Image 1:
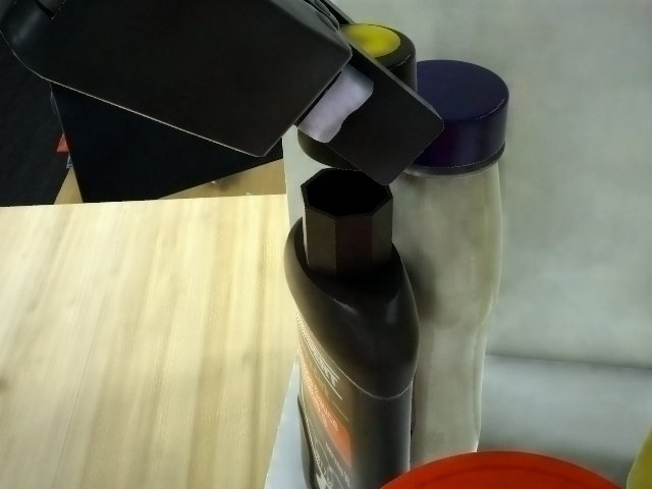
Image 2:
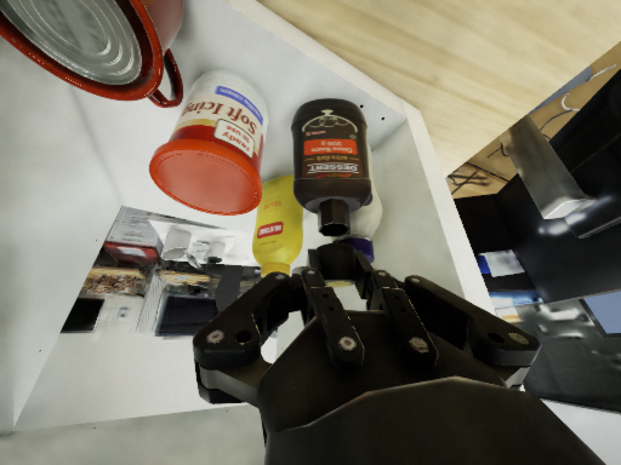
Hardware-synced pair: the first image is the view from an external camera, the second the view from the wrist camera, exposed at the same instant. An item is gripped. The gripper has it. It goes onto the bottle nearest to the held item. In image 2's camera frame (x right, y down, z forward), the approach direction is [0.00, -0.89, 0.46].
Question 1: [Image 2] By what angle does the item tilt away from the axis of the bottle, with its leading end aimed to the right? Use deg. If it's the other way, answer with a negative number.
0

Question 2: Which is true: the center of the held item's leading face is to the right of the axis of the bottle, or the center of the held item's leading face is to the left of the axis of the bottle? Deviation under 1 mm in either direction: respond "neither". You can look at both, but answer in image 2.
neither

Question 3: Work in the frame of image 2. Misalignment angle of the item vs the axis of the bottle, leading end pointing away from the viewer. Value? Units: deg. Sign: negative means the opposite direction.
-1

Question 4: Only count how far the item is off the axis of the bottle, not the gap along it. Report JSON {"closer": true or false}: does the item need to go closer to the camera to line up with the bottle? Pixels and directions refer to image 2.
{"closer": true}

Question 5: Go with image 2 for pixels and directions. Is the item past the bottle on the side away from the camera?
Yes
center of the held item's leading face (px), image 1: (357, 137)
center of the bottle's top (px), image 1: (346, 191)
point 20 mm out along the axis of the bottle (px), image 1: (344, 129)
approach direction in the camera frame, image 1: [0.03, 0.77, 0.64]
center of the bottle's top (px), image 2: (334, 230)
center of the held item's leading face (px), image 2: (334, 250)
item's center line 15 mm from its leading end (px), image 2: (335, 269)
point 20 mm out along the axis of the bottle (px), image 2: (335, 253)
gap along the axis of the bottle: 17 mm
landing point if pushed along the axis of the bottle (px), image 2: (333, 232)
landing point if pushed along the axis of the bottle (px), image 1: (358, 188)
